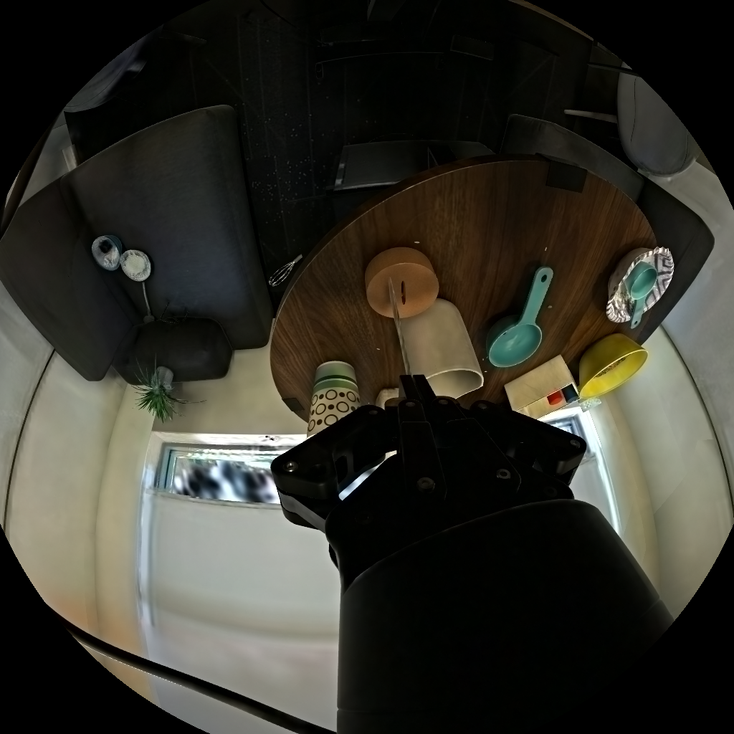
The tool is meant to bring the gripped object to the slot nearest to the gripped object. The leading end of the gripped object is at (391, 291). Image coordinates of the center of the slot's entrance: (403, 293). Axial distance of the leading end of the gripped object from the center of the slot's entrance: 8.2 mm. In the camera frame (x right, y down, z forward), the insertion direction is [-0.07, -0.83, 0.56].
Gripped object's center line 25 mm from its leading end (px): (394, 306)
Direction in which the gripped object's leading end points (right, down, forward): [-0.05, -0.72, 0.69]
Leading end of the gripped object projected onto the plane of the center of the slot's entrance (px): (389, 285)
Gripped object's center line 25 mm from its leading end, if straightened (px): (394, 309)
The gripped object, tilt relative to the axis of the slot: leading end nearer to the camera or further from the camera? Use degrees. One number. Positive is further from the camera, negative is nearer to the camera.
10
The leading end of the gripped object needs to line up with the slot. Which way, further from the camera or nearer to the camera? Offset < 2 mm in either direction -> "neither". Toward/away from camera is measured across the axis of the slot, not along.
Further
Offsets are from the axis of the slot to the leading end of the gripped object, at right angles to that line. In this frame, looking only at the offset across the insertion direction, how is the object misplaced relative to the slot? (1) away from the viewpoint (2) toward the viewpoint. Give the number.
2
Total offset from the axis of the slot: 17 mm
